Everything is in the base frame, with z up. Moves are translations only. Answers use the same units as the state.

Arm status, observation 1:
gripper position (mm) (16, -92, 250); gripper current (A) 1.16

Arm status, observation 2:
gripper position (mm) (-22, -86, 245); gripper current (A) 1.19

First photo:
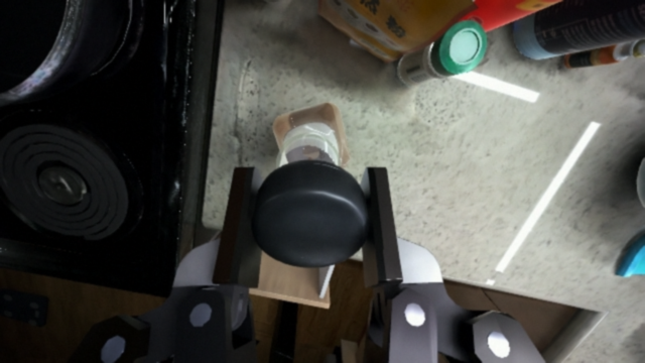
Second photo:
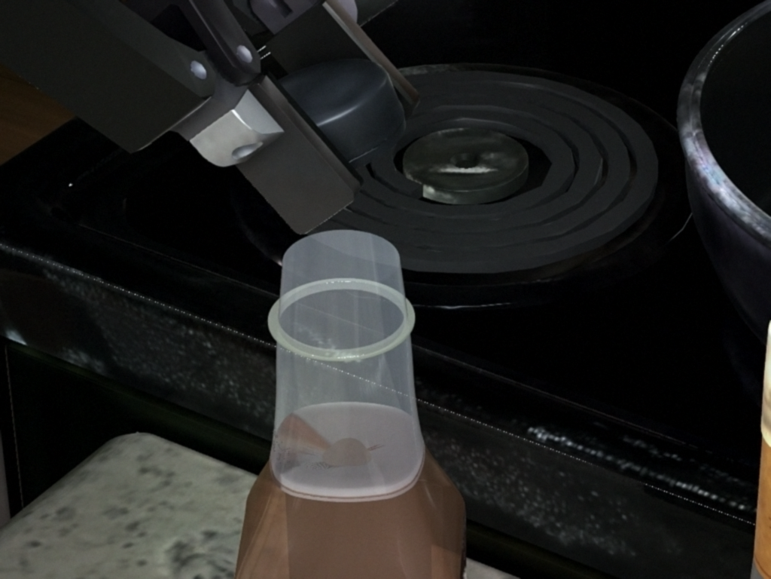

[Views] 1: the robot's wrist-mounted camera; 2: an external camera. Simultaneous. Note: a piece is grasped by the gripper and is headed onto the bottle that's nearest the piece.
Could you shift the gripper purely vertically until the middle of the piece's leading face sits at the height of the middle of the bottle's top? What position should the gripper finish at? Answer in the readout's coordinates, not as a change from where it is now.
(-22, -86, 210)

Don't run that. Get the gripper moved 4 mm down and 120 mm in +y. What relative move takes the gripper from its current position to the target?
(0, 120, -4)
